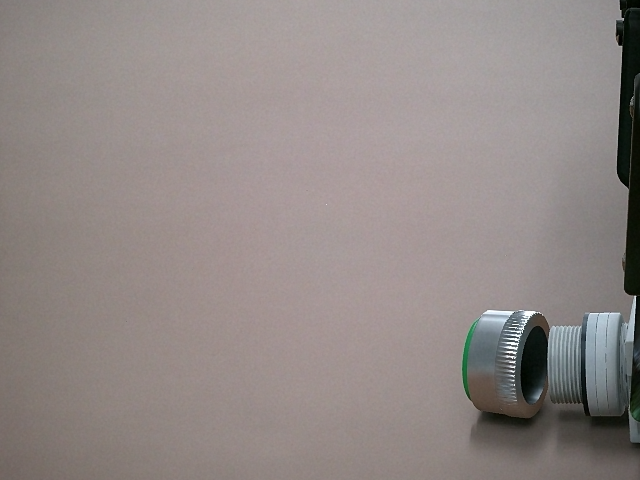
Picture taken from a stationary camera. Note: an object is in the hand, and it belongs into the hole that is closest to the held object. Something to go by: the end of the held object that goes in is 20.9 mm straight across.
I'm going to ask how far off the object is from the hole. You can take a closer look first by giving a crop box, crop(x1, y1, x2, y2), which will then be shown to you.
crop(440, 270, 610, 440)
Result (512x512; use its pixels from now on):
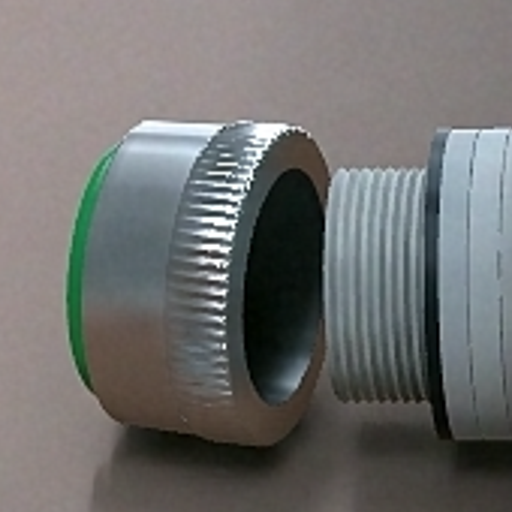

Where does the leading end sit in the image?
(337, 285)

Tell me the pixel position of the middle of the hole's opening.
(284, 286)

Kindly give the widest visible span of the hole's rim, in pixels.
239 px

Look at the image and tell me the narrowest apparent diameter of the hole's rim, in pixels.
81 px

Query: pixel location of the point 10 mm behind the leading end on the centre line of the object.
(450, 284)

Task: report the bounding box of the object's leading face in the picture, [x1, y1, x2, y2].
[323, 168, 352, 403]

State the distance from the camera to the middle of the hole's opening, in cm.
63.9 cm

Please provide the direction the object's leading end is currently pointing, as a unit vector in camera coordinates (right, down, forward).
[-0.98, 0.02, 0.22]

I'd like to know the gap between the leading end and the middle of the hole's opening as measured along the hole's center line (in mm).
4.4 mm

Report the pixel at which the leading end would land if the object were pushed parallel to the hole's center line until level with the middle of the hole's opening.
(291, 280)

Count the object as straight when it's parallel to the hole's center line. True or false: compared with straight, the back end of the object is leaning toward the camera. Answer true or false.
false

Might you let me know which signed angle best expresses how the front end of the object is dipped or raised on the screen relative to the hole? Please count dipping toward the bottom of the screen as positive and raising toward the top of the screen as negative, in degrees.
+6°

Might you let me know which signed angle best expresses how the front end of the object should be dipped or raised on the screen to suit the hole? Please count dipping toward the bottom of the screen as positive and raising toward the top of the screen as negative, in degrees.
-6°

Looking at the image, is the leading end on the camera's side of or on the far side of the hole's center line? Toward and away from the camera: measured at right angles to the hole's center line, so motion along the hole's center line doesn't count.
Far side

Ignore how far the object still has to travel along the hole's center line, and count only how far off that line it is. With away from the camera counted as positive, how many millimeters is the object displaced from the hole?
1.7 mm

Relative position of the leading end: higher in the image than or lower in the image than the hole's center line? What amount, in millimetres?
Higher, 0.6 mm
